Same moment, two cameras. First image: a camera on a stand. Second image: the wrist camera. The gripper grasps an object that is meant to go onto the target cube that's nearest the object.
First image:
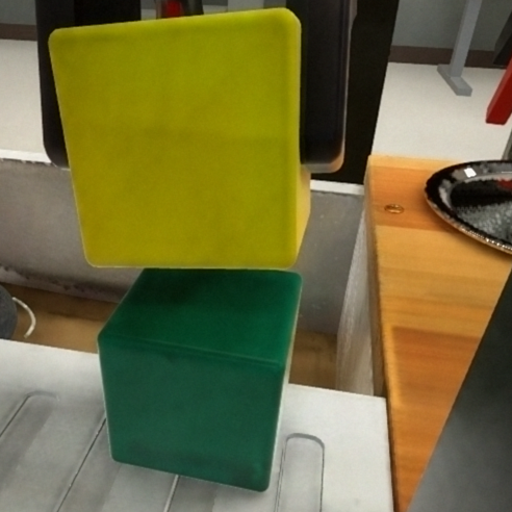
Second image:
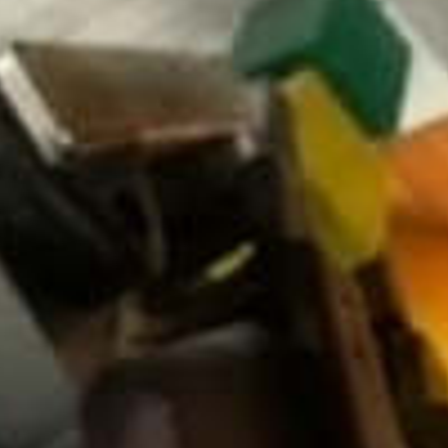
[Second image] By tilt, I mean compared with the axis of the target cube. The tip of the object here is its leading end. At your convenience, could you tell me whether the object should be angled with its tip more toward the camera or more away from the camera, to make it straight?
Toward
